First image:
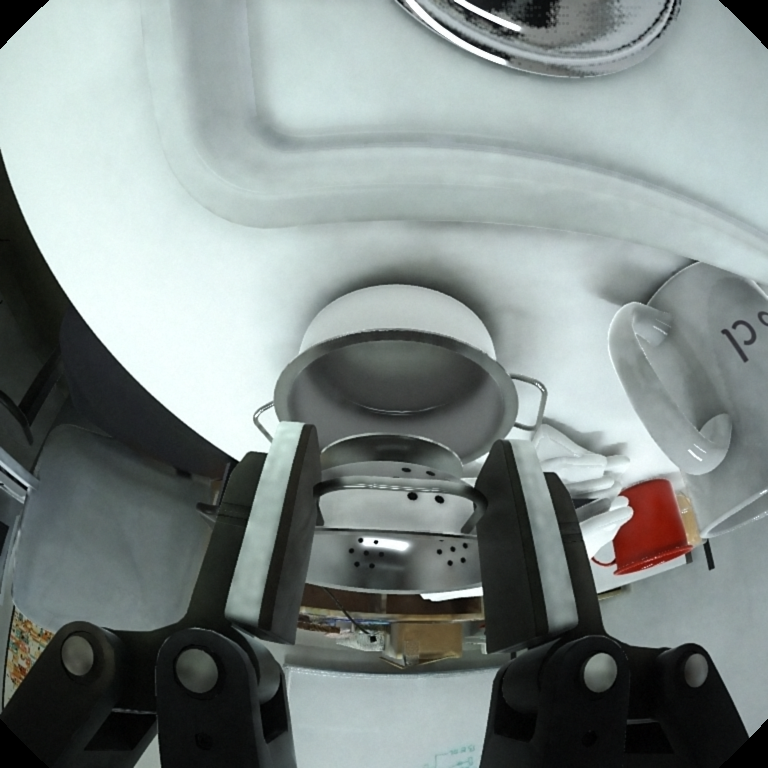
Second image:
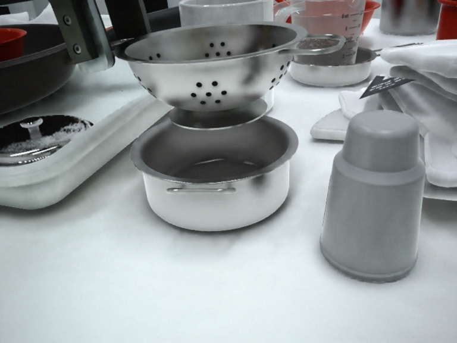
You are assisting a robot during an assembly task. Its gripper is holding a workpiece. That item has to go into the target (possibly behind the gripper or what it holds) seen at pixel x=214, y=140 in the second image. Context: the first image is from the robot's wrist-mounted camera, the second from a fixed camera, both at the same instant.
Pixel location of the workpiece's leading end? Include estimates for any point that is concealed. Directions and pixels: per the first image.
(389, 472)

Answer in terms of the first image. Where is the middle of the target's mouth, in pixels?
(395, 423)

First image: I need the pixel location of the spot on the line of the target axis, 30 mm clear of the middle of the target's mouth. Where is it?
(392, 491)

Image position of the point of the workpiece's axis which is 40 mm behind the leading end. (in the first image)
(384, 574)

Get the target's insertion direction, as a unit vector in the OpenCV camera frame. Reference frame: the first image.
[0.05, -0.76, 0.64]

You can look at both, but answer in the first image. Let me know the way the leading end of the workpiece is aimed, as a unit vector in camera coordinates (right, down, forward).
[0.05, -0.75, 0.66]

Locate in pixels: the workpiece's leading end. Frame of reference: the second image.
(218, 110)

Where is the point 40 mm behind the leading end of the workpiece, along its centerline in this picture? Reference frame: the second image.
(210, 38)

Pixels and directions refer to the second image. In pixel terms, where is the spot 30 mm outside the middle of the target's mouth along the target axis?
(210, 92)

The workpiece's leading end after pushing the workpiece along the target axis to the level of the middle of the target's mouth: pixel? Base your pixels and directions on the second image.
(220, 142)

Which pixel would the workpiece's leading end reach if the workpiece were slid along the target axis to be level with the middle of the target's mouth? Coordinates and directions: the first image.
(391, 429)

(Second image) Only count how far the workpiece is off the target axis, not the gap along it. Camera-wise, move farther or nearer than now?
Farther

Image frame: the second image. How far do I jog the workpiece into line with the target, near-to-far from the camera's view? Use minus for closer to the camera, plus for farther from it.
+3 mm

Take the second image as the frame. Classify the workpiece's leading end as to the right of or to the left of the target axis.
right
